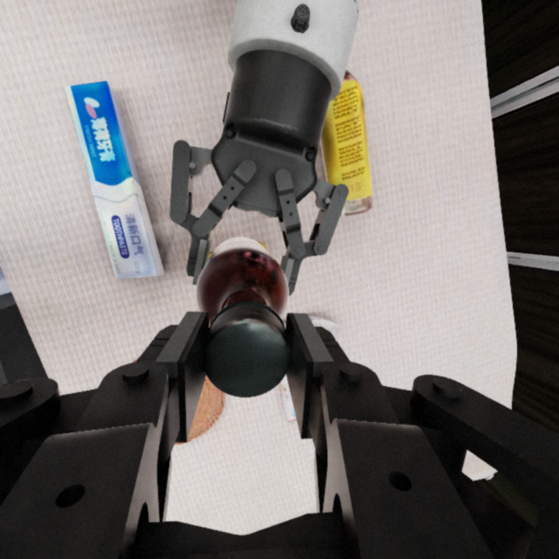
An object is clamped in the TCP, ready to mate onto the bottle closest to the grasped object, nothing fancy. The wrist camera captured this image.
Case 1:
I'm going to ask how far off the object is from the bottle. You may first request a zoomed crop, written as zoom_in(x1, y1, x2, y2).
zoom_in(200, 250, 340, 390)
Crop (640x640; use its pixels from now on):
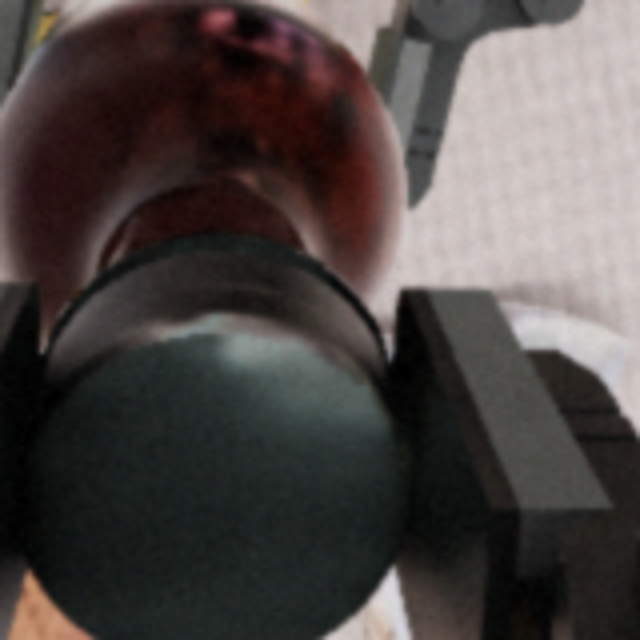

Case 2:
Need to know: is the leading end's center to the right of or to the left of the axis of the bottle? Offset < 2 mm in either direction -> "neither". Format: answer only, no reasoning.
neither

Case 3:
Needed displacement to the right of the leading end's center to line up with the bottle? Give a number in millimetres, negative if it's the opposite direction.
-0.4

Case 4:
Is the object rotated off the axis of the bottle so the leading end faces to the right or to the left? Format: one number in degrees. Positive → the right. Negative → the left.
1.8

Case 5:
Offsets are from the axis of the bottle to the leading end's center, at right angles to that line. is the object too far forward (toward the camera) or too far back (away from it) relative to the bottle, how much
too far forward, 3.5 mm

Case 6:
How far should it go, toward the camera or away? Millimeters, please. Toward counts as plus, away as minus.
-3.5 mm

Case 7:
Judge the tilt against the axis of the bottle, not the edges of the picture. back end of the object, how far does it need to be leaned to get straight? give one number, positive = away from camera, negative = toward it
-5.7°

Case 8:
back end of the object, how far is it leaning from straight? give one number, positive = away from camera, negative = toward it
+5.7°
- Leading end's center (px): [216, 397]
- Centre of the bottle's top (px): [208, 322]
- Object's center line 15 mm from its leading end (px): [216, 491]
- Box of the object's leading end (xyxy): [37, 232, 392, 549]
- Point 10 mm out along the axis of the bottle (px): [210, 354]
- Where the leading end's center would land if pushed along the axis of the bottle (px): [210, 290]
